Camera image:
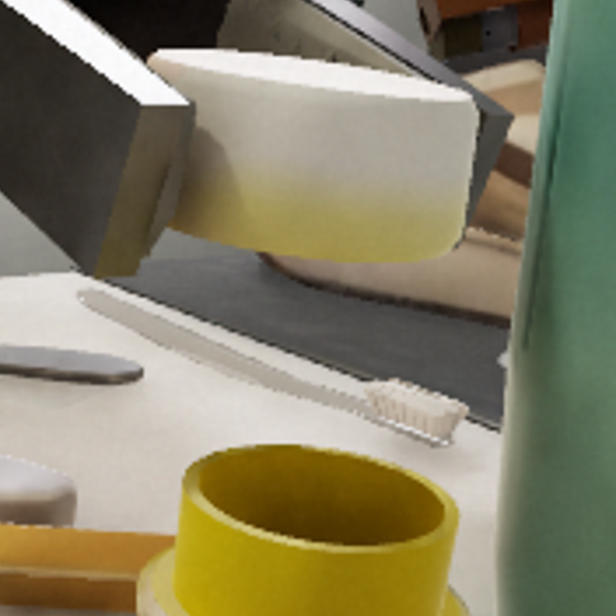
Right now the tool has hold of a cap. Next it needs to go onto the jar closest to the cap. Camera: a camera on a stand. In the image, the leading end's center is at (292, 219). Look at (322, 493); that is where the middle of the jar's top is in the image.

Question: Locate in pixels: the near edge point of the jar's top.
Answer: (318, 550)
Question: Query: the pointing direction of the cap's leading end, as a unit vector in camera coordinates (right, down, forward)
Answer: [-0.13, 0.94, 0.33]
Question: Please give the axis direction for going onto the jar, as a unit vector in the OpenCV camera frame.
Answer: [-0.12, 0.95, 0.29]
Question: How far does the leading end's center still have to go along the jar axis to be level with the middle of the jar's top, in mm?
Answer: 23.7 mm
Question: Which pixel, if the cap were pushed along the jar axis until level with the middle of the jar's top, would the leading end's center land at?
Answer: (262, 458)
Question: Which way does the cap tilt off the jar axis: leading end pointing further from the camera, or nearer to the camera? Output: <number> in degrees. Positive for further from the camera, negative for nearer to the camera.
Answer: +2
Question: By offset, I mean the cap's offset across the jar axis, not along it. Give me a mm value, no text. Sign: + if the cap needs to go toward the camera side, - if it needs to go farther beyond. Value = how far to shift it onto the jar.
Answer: 7.1
